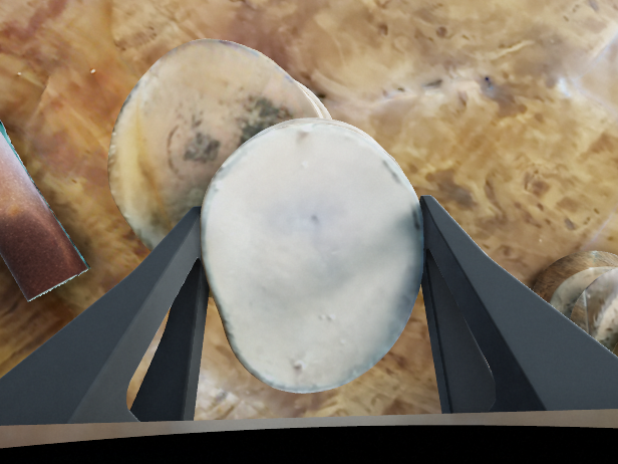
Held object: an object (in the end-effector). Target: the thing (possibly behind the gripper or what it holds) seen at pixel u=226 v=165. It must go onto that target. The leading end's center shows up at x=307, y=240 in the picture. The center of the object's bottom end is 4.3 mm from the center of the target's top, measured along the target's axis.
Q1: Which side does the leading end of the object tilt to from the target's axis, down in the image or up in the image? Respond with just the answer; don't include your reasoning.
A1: Up
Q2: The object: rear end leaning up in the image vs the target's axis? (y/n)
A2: No
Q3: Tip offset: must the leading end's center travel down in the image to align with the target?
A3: No
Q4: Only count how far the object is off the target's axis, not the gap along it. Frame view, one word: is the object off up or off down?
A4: down
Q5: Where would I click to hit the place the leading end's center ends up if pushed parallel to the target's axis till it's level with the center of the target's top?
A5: x=308, y=238
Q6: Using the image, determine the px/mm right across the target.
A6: 3.1
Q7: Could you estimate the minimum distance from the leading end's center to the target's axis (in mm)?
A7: 35 mm
